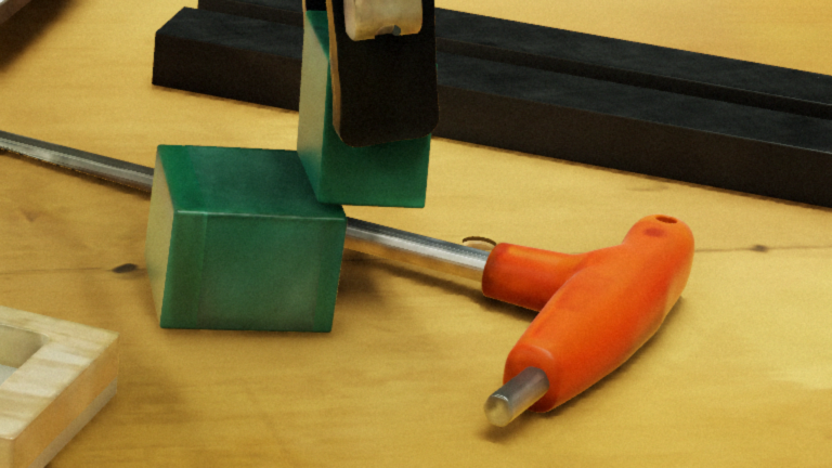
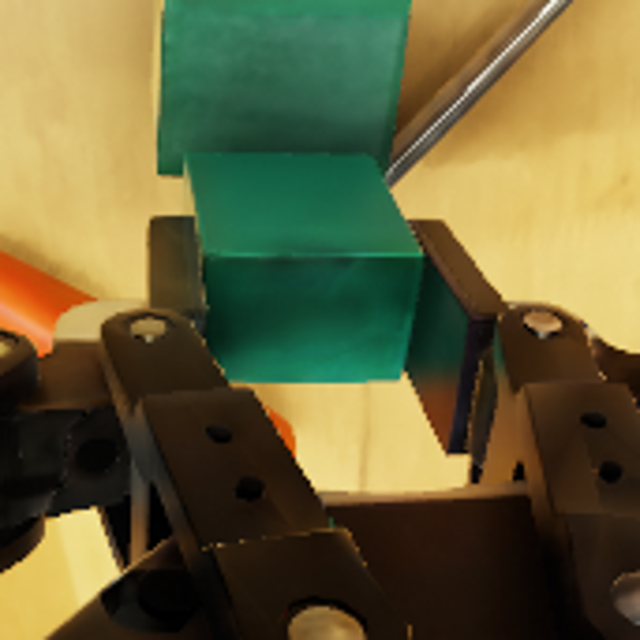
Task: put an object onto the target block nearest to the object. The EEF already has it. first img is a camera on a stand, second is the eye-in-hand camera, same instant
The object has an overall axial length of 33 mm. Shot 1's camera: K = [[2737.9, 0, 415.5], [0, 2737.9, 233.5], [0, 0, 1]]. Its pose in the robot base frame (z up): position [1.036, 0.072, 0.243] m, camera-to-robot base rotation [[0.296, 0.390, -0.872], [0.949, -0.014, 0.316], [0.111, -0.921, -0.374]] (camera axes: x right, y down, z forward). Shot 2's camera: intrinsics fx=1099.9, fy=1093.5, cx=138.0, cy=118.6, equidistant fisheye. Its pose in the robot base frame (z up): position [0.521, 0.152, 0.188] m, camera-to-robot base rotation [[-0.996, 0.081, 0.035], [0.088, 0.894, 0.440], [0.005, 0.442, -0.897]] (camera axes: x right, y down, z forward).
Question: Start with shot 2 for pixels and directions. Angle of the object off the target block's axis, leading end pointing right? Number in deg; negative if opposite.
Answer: +0.3

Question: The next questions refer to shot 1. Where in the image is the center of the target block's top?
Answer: [250, 178]

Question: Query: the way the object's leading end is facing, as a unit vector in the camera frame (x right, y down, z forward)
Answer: [-0.12, 0.92, 0.37]

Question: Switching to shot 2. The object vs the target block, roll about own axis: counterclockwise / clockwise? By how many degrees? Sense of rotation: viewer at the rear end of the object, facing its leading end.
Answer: 0.6° counterclockwise

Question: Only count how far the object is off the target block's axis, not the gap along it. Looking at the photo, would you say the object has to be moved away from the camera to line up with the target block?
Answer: No

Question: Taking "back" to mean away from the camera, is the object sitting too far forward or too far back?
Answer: too far back

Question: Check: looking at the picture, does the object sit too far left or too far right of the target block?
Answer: Too far left

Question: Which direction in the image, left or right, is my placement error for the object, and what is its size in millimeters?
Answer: Left, 6.7 mm

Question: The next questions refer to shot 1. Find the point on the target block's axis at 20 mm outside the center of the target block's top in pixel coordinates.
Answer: [258, 92]

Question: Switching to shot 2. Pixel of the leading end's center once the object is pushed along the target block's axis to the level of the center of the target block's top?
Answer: [273, 210]

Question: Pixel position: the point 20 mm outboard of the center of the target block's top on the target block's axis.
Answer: [299, 139]

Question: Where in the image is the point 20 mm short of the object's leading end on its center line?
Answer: [287, 279]

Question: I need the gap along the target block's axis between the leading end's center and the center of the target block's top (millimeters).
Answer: 0.4

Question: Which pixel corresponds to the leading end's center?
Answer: [273, 211]

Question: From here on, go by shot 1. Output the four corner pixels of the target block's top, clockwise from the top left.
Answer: [155, 142], [321, 148], [349, 217], [173, 211]

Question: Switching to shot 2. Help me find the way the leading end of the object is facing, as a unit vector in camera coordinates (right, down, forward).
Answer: [0.00, -0.45, 0.89]

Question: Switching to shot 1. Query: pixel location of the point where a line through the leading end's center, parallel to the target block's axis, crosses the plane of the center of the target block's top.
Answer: [358, 181]

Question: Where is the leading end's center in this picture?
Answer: [359, 180]

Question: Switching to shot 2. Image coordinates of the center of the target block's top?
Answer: [282, 82]

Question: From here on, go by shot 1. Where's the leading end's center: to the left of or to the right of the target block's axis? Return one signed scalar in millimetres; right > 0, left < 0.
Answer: +23.5

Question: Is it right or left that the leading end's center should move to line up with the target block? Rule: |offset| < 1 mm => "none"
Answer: Left

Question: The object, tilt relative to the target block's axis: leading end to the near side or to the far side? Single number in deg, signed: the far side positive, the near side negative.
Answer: 0.0
